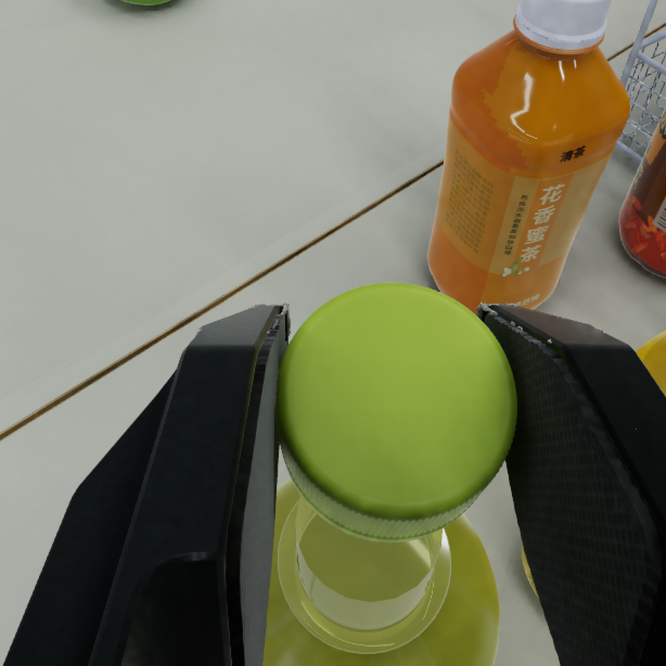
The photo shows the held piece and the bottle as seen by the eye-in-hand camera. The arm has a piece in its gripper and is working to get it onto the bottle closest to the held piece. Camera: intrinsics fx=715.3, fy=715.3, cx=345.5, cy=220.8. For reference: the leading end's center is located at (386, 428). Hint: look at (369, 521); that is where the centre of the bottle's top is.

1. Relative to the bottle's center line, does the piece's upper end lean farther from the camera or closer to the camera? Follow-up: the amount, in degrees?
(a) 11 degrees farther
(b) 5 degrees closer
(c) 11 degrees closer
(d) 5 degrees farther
c
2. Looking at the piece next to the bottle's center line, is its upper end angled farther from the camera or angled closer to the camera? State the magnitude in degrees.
11 degrees closer
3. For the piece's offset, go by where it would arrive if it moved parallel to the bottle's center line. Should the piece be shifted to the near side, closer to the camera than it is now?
Yes
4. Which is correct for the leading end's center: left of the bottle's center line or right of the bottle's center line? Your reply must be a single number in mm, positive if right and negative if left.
0.6
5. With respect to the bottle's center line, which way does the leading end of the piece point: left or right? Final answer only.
left
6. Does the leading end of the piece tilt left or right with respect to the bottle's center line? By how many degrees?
2 degrees left
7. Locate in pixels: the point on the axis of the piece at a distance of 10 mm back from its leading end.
(392, 407)
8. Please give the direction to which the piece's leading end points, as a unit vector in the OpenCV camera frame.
[-0.03, 0.51, 0.86]
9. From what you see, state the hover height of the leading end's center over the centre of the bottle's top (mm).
26.8
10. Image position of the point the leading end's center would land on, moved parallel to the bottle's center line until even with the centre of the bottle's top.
(375, 502)
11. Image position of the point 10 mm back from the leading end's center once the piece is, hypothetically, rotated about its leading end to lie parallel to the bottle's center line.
(391, 392)
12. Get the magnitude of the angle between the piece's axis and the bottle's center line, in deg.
12
